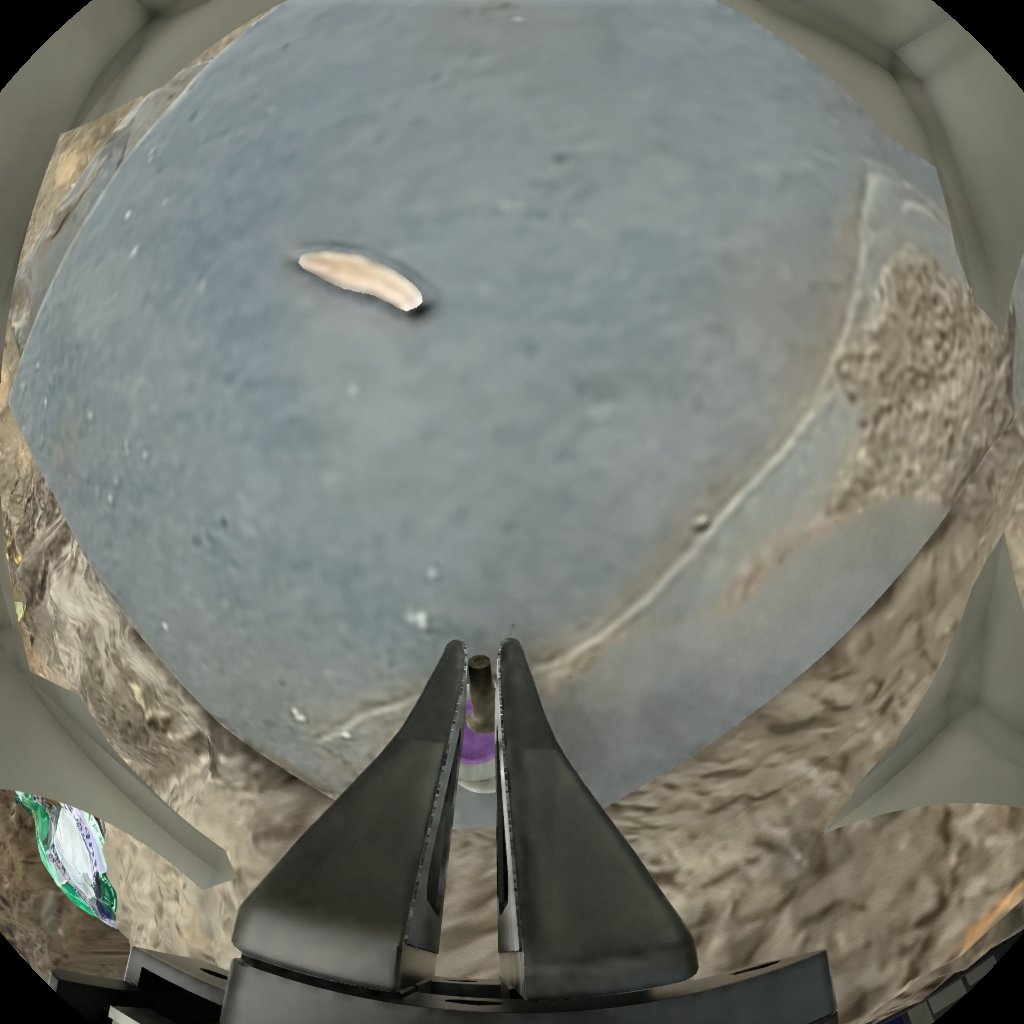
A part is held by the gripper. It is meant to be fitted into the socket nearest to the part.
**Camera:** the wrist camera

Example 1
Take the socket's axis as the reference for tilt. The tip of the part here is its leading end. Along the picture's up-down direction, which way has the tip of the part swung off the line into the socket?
Downward
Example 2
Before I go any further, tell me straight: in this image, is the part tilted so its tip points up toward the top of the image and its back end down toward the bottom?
No
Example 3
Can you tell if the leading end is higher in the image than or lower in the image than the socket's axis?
Higher
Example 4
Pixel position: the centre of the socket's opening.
[472, 731]
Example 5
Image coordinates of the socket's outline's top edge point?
[473, 703]
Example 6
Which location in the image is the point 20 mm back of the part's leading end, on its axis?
[479, 667]
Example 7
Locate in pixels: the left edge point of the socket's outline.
[443, 730]
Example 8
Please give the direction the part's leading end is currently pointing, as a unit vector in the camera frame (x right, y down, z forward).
[0.04, 0.94, 0.35]
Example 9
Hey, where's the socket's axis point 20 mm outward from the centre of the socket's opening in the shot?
[462, 712]
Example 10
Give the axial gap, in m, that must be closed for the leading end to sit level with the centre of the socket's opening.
Unclear from nearly end-on: roughly 0.000 to 0.009 m. A look from the side would help.
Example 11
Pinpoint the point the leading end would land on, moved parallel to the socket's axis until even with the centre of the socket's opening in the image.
[486, 725]
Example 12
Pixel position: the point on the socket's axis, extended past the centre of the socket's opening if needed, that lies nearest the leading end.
[471, 729]
